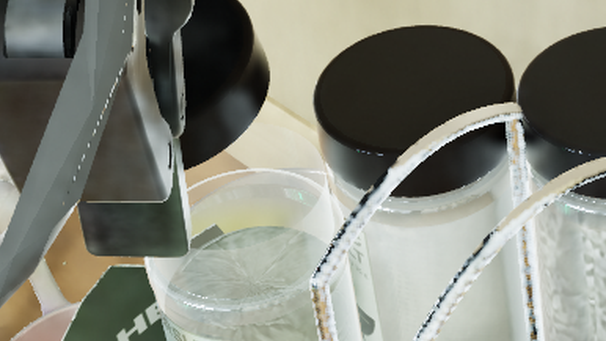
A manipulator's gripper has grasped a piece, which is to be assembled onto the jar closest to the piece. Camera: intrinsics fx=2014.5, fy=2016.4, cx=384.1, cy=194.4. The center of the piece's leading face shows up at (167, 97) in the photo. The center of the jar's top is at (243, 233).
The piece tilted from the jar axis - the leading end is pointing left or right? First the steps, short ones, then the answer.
Leading end at (167, 97)
10 mm back along its center line: (151, 64)
If it were straight, that would be at (158, 59)
The difference has a component of 7.3 px left
At about 4.93 px/mm, that's 7.3 / 4.93 = 1.5 mm
Its top leans asin(1.5 / 10) = 9° that way, so its leading end points right
So: right
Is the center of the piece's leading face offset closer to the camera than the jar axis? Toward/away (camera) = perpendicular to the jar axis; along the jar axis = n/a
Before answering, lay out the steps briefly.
Leading end at (167, 97), jar at (243, 233)
Gap along the axis ≈ 33.2 mm
Pushed straight on, it lands at (195, 213)
Its miss has a component of 30.3 px farther from the camera
Scale that way ≈ 3.1 px/mm
Offset = 30.3 / 3.1 = 9.8 mm
So: no
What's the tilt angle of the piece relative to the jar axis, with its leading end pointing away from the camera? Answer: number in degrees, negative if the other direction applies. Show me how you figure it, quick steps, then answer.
Leading end at (167, 97)
10 mm back along its center line: (151, 64)
If it were straight, that would be at (158, 59)
The difference has a component of 2.6 px closer to the camera
At about 2.99 px/mm, that's 2.6 / 2.99 = 0.9 mm
Its top leans asin(0.9 / 10) = 5° that way, so its leading end points farther from the camera
So: +5
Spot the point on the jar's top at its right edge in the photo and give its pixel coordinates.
(341, 210)
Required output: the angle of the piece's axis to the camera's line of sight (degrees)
47
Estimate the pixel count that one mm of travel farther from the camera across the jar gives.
3.1
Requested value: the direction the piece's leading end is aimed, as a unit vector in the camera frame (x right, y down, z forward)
[0.24, 0.63, 0.74]
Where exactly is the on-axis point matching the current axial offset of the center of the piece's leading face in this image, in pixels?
(217, 116)
